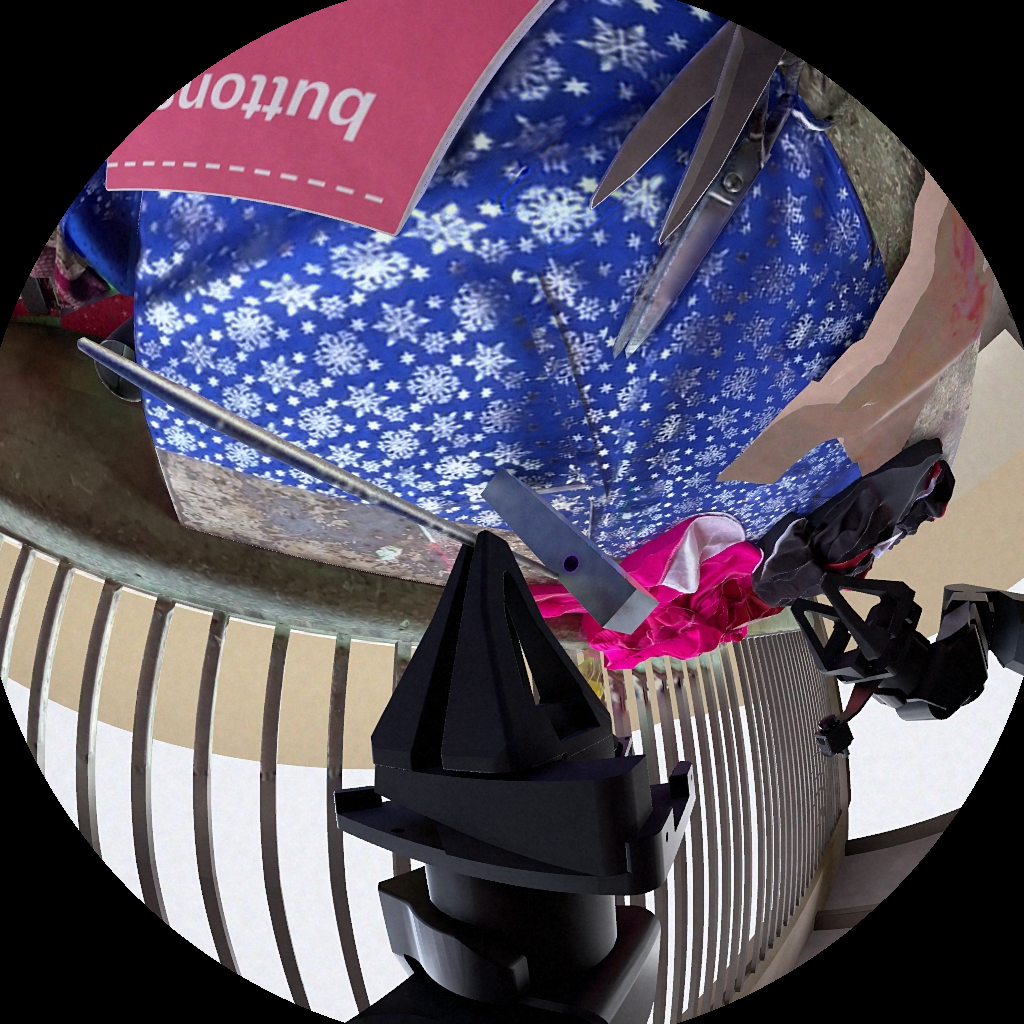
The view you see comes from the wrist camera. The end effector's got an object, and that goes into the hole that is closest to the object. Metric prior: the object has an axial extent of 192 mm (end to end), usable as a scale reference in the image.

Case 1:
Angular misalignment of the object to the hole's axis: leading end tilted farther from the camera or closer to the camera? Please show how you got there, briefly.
If it were straight, the object would be seen about 34° from end-on
It's seen about 28° from end-on
Its tail end leans 34 - 28 = 6° closer to the camera, so its leading end points farther from the camera
=> farther
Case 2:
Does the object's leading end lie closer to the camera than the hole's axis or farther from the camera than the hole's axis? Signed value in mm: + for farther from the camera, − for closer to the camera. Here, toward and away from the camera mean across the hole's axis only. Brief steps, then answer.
Leading end at [557, 576], hole at [571, 563]
Gap along the axis ≈ 0.2 mm
Pushed straight in, it lands at [557, 576]
Its miss has a component of 6.0 px farther from the camera
Scale that way ≈ 1.71 px/mm
Offset = 6.0 / 1.71 = 3.5 mm
=> +3.5
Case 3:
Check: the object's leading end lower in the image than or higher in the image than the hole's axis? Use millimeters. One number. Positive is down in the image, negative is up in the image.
+8.6
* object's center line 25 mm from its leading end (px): [532, 566]
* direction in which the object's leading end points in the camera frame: [0.53, 0.33, 0.78]
